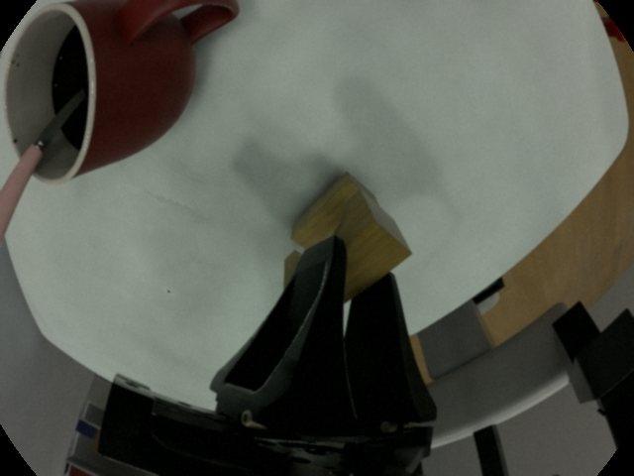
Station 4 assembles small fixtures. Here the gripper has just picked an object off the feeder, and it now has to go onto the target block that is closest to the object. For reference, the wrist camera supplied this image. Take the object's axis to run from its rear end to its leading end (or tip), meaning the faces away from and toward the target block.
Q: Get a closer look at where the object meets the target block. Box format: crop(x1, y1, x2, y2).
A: crop(230, 100, 440, 310)
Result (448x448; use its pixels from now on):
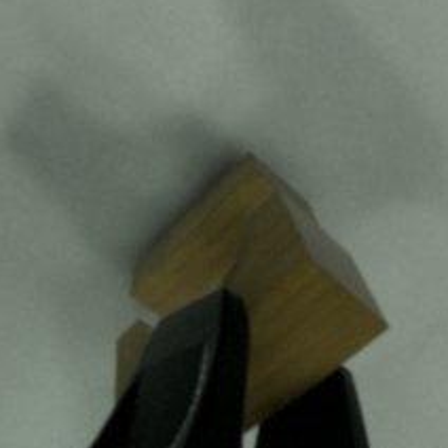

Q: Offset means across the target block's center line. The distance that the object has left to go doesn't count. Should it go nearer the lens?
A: No

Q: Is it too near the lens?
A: Yes

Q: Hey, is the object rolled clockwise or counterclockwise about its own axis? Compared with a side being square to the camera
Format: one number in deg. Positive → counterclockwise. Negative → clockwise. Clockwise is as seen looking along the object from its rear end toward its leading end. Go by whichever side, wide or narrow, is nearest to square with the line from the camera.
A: 35

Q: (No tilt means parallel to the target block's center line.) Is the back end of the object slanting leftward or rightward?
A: It slants rightward.

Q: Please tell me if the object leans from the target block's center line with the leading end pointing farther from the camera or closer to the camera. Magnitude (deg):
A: 3° closer

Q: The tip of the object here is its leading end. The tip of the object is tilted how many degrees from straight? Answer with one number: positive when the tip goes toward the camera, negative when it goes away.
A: +3°
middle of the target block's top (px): [221, 262]
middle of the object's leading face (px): [231, 299]
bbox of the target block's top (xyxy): [126, 167, 321, 340]
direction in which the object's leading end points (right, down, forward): [-0.08, -0.61, 0.79]
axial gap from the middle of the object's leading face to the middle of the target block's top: 29.2 mm
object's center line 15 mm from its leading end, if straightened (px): [236, 337]
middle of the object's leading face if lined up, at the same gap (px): [228, 322]
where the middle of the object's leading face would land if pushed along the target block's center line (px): [223, 240]
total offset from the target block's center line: 7.6 mm
